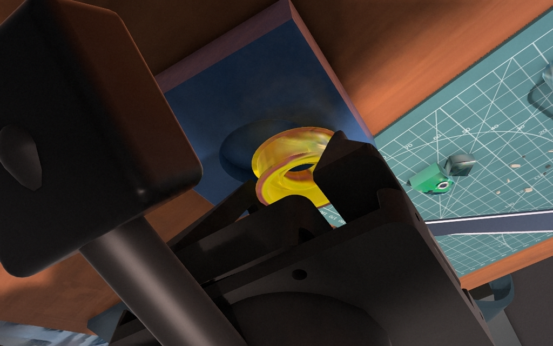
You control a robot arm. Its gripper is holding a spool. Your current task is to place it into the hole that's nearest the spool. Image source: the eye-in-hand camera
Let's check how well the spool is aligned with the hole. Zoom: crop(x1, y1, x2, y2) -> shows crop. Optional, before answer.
crop(140, 0, 440, 300)
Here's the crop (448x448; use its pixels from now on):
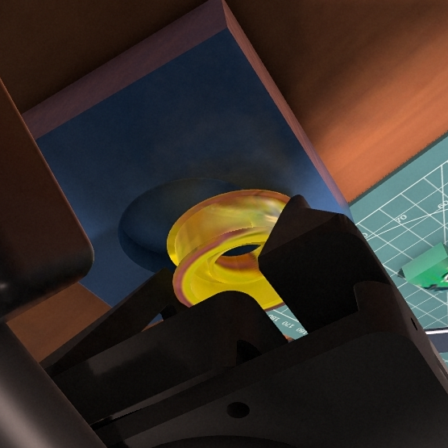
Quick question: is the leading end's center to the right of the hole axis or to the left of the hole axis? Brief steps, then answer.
Leading end at [237, 237], hole at [192, 231]
Gap along the axis ≈ 4.4 mm
Pushed straight in, it lands at [235, 228]
Its miss has a component of 43.8 px right
Scale that way ≈ 2.89 px/mm
Offset = 43.8 / 2.89 = 15.2 mm
Answer: Right
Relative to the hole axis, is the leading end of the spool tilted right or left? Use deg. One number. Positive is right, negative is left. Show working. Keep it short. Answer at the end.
Leading end at [237, 237]
10 mm back along its center line: [243, 261]
If it were straight, that would be at [241, 260]
The difference has a component of 1.6 px right
At about 3.01 px/mm, that's 1.6 / 3.01 = 0.5 mm
Its back end leans asin(0.5 / 10) = 3° that way, so its leading end points left
Answer: -3
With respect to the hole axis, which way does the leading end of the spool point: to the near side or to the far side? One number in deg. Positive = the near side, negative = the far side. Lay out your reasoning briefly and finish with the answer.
If it were straight, the spool would be seen about 49° from end-on
It's seen about 54° from end-on
Its back end leans 54 - 49 = 5° to the far side, so its leading end points to the near side
Answer: 5
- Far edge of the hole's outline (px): [200, 276]
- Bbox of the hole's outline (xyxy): [117, 177, 264, 277]
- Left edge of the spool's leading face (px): [167, 250]
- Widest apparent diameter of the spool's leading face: 143 px
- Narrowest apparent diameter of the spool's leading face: 84 px
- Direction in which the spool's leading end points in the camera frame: [-0.15, -0.80, 0.58]
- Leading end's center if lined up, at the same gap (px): [193, 241]
